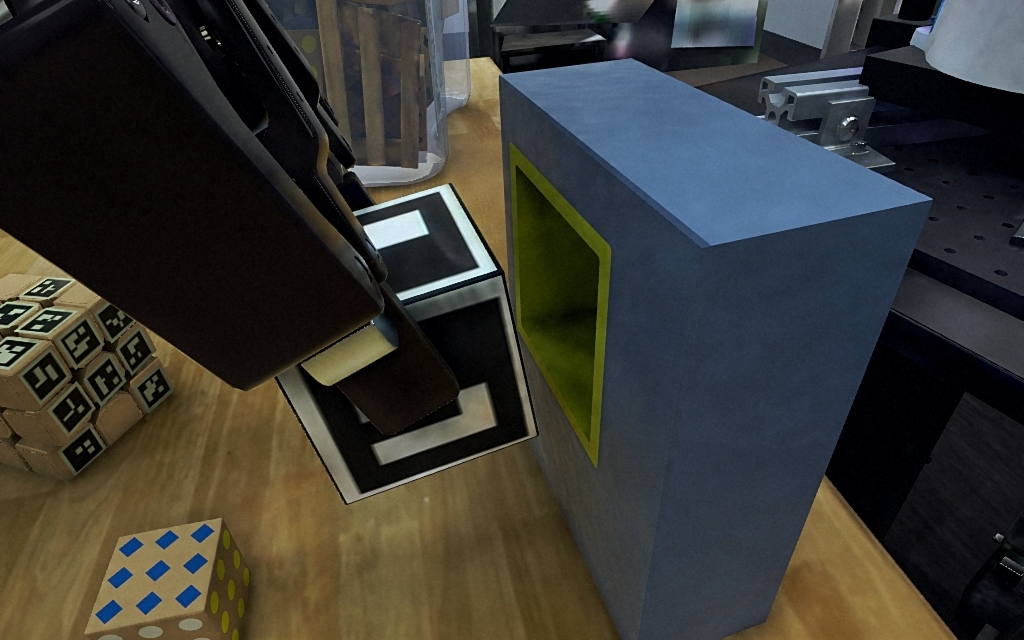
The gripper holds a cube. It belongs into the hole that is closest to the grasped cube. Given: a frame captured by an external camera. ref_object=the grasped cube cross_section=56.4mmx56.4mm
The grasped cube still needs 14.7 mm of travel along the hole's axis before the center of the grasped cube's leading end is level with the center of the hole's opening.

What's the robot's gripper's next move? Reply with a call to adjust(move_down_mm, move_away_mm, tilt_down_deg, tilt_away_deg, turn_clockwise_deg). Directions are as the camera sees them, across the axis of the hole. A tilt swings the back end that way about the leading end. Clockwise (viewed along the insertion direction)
adjust(1.8, -7.9, -6, -5, 1)
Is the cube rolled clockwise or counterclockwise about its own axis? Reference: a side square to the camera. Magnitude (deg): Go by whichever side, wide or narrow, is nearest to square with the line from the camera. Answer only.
35.2° clockwise
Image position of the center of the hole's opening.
(551, 299)
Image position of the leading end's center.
(494, 304)
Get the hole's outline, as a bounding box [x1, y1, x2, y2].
[515, 163, 599, 443]
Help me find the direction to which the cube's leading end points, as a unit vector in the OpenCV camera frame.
[0.94, -0.31, 0.14]
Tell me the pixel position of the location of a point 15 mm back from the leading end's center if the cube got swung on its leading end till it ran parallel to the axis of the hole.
(444, 315)
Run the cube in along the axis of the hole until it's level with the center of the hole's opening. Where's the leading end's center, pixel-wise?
(542, 294)
